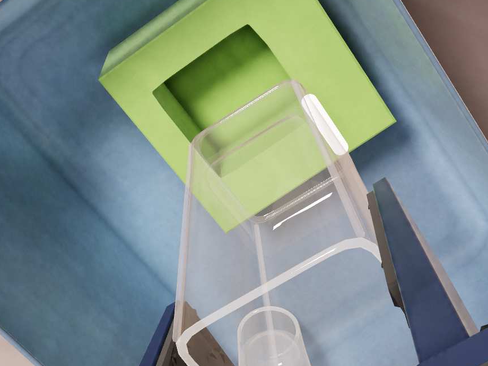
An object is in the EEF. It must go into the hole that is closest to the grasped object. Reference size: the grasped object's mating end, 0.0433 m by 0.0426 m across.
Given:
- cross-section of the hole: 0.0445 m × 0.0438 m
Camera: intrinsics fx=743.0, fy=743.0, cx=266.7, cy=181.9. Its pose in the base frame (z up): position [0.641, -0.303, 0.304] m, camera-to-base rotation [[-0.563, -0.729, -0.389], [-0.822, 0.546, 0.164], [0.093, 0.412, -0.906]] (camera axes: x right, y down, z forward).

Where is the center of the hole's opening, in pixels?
x=234, y=103
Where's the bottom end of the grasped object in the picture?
x=273, y=153
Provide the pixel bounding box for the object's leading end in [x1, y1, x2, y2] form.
[183, 70, 357, 226]
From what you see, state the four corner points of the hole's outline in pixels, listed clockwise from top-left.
x=149, y=91, x=249, y=20, x=316, y=115, x=220, y=180
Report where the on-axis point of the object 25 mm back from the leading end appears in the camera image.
x=282, y=194
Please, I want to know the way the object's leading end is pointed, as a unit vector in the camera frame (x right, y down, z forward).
[-0.11, -0.52, 0.85]
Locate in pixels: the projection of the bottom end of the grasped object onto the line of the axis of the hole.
x=241, y=142
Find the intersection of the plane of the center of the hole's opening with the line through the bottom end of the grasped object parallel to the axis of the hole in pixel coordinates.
x=262, y=113
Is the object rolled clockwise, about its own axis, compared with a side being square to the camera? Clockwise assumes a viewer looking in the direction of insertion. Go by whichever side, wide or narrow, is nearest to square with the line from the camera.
no
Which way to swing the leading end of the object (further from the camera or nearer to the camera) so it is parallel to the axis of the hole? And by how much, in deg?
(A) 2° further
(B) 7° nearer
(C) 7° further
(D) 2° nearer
C
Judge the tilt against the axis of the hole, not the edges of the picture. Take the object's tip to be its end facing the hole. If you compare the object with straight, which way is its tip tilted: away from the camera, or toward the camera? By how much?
Toward the camera, 7 degrees
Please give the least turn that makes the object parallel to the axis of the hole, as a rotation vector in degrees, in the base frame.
[3, 6, 0]
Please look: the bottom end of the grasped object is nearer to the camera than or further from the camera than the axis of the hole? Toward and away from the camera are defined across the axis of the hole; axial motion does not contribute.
further
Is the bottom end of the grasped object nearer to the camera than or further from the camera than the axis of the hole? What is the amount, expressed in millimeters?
5.9 mm further
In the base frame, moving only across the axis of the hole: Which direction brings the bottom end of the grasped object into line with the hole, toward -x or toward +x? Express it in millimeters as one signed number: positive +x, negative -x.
9.1
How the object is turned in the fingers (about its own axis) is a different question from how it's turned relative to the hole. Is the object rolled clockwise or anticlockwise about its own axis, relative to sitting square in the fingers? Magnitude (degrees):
1° clockwise
